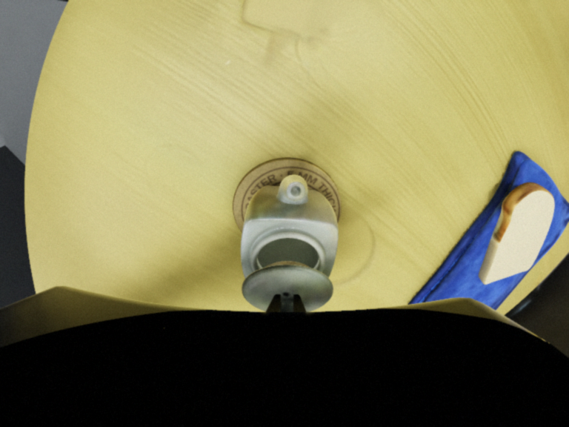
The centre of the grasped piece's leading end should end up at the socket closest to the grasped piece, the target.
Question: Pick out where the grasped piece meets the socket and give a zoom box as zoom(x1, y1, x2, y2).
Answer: zoom(240, 220, 370, 350)
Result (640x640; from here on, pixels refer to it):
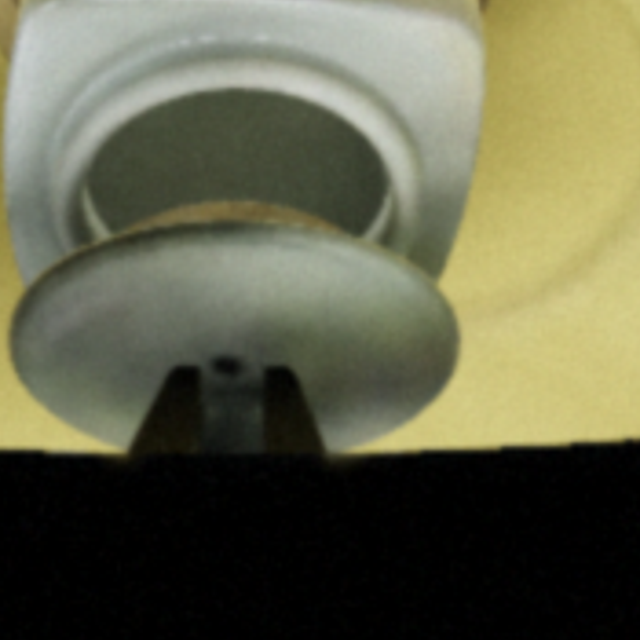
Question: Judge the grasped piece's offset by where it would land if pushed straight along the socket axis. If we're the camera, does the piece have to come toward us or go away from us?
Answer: toward us
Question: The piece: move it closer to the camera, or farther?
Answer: Closer
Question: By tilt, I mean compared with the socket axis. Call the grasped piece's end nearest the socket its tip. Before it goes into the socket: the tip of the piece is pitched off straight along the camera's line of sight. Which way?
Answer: Toward the lens
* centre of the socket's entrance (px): (238, 218)
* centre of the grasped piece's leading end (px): (234, 286)
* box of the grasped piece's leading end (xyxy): [92, 198, 377, 359]
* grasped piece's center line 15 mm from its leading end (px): (233, 387)
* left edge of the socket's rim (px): (78, 215)
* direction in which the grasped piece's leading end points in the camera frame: [0.02, -0.66, 0.75]
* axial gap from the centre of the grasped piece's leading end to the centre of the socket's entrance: 5.9 mm
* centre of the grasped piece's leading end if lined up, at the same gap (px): (238, 249)
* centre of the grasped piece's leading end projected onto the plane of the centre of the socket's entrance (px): (235, 254)
